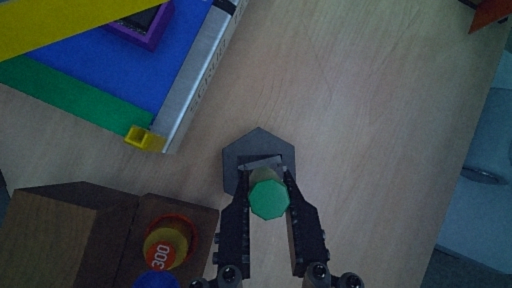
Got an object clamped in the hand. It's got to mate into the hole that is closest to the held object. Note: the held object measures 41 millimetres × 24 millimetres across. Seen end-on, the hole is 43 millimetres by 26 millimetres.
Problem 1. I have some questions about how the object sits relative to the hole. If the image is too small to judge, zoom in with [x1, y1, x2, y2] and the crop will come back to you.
[180, 80, 350, 250]
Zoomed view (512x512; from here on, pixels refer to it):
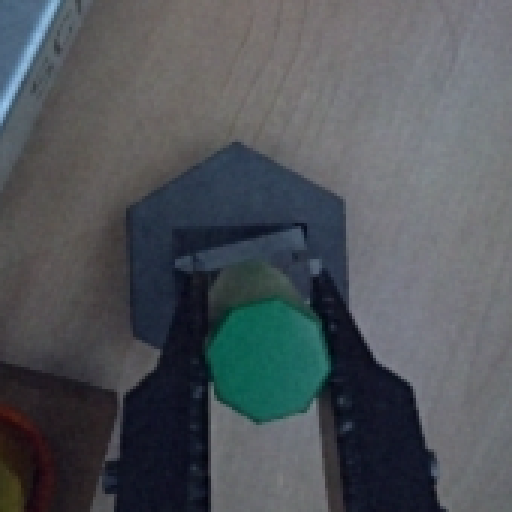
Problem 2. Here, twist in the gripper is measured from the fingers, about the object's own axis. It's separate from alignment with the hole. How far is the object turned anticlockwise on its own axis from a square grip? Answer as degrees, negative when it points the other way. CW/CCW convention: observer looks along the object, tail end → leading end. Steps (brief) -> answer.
Across its leading end, its midline runs from [181, 295] to [310, 263]
Square in the fingers, that would run from [179, 280] to [312, 277]
So it's rolled about 13° anticlockwise
So: 13
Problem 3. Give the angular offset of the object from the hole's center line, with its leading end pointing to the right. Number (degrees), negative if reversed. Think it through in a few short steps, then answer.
Leading end at [245, 279]
50 mm back along its center line: [253, 302]
If it were straight, that would be at [279, 291]
The difference has a component of 25.9 px to the left
At about 4.0 px/mm, that's 25.9 / 4.0 = 6.5 mm
Its tail end leans asin(6.5 / 50) = 7° that way, so its leading end points to the right
So: 7
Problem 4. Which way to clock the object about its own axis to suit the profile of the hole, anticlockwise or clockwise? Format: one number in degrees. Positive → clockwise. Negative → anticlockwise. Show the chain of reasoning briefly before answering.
Across its leading end, its midline runs from [181, 295] to [310, 263]
Matched to the hole, that would run from [179, 281] to [312, 276]
So it's rolled about 12° anticlockwise
So: 12
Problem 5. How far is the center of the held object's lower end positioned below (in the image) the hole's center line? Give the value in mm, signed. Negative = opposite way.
3.7
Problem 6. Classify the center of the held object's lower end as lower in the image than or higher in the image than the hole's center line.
Lower
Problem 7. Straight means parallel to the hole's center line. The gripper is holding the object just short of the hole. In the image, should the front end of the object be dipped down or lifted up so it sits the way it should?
down
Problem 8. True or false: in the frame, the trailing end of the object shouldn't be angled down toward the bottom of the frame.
True
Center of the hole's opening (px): [241, 266]
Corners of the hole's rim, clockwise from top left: [171, 227], [306, 222], [310, 304], [174, 312]
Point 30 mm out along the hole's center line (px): [259, 271]
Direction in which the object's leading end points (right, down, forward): [-0.02, -0.01, 1.00]
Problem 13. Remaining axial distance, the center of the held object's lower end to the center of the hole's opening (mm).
Can't tell exactly from nearly end-on: roughly 0 to 13 mm. A look from the side would settle it.
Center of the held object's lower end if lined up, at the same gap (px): [244, 267]
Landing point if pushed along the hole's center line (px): [243, 278]
